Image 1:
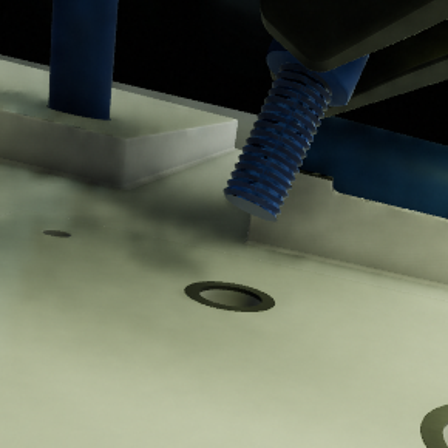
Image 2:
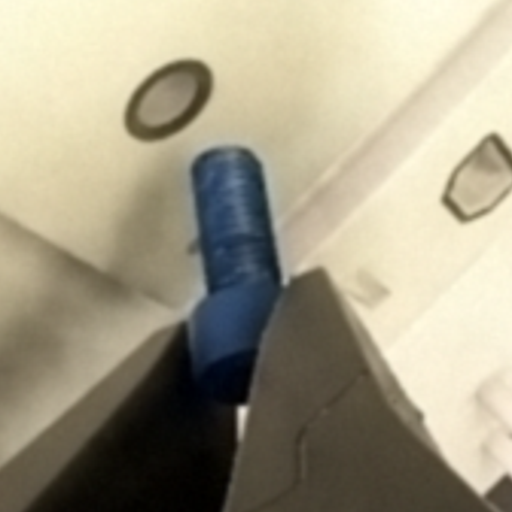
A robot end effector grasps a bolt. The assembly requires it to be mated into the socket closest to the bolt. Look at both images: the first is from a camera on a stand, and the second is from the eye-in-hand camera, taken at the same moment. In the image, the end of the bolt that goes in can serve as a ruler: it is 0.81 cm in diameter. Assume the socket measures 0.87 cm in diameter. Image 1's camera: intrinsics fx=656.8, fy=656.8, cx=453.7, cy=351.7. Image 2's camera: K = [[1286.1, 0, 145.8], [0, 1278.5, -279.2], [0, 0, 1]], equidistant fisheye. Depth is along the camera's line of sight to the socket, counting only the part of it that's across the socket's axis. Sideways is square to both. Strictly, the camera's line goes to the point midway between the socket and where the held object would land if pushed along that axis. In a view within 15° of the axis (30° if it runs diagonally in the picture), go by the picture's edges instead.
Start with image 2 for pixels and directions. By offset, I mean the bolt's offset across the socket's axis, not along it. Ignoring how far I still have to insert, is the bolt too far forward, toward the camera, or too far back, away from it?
It's too far forward.
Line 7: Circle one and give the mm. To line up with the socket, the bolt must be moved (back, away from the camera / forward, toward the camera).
Back, away from the camera, 0.7 mm
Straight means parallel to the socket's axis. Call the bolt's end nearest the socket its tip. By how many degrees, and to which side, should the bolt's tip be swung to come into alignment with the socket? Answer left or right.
25 degrees, left
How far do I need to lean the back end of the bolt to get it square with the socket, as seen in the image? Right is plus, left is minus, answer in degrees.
25°
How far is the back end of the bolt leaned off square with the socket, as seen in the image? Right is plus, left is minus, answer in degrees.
-25°
